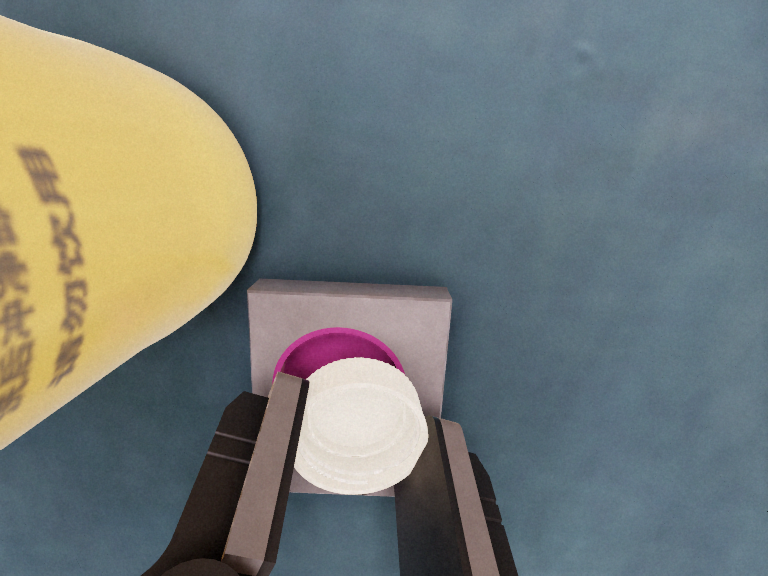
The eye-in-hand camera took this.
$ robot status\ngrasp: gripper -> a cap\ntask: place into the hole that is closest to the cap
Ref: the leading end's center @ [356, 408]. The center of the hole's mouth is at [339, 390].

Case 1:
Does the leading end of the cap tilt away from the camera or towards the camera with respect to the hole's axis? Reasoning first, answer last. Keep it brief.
If it were straight, the cap would be seen about 33° from end-on
It's seen about 39° from end-on
Its rear end leans 39 - 33 = 6° away from the camera, so its leading end points towards the camera
Answer: Towards
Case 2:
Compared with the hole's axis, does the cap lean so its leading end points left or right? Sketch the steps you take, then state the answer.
Leading end at [356, 408]
10 mm back along its center line: [357, 439]
If it were straight, that would be at [353, 435]
The difference has a component of 5.0 px right
At about 4.75 px/mm, that's 5.0 / 4.75 = 1.1 mm
Its rear end leans asin(1.1 / 10) = 6° that way, so its leading end points left
Answer: Left
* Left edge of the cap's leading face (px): [293, 403]
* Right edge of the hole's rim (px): [400, 399]
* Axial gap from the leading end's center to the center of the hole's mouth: 7.3 mm
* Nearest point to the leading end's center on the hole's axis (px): [336, 406]
